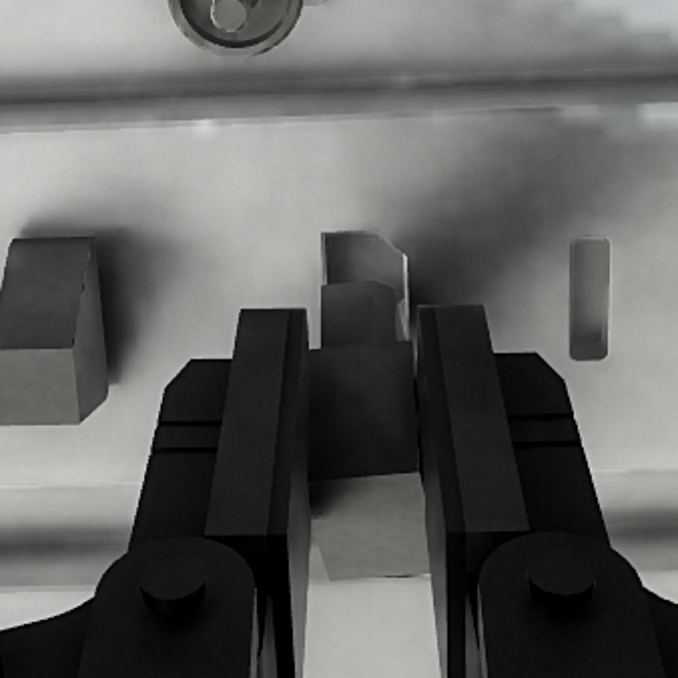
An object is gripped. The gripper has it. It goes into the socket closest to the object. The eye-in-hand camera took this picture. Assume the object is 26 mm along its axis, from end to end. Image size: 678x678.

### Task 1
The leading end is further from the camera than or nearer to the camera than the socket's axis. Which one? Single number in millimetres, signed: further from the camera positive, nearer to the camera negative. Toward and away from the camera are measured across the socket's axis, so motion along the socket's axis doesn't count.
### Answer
-0.3

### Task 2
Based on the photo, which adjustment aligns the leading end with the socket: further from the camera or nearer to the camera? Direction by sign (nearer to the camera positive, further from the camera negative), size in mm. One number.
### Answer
-0.3

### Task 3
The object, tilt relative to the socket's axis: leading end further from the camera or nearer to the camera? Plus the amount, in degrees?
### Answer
nearer, 25 degrees

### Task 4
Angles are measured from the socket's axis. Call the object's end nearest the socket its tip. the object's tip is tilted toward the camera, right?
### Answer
yes

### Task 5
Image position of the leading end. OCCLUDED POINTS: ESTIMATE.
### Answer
(366, 324)

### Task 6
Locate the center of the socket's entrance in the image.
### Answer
(366, 301)

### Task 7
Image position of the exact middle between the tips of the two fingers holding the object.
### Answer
(364, 422)

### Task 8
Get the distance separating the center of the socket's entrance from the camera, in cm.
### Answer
17.5 cm

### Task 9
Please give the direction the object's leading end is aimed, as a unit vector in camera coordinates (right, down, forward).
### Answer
[0.01, -0.68, 0.73]

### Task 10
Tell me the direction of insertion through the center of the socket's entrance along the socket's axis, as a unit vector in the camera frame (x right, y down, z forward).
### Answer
[0.02, -0.31, 0.95]

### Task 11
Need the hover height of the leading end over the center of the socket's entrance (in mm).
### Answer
6.2 mm

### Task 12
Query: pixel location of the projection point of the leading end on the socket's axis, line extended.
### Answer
(367, 326)

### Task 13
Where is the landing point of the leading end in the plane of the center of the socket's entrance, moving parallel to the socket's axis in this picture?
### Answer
(365, 299)
